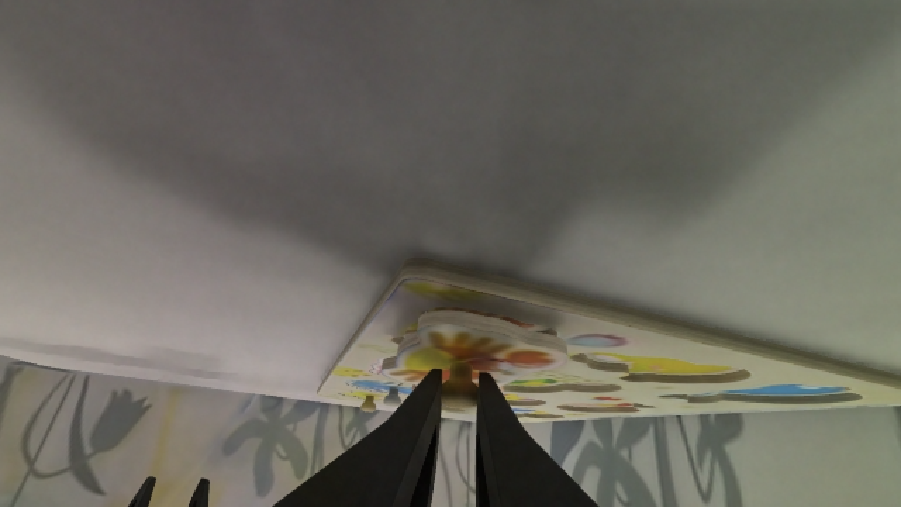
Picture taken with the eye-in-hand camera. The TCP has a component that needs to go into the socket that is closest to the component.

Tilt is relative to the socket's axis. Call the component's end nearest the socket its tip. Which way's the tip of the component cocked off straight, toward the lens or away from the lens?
Away
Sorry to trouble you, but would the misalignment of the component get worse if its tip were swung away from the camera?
Yes
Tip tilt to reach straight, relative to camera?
7° toward the camera.
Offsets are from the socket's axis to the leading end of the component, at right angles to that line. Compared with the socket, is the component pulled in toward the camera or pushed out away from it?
Pulled in
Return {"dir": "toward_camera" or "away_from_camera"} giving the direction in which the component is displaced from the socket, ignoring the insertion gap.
{"dir": "toward_camera"}
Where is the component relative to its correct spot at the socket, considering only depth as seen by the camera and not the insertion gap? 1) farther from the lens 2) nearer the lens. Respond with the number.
2
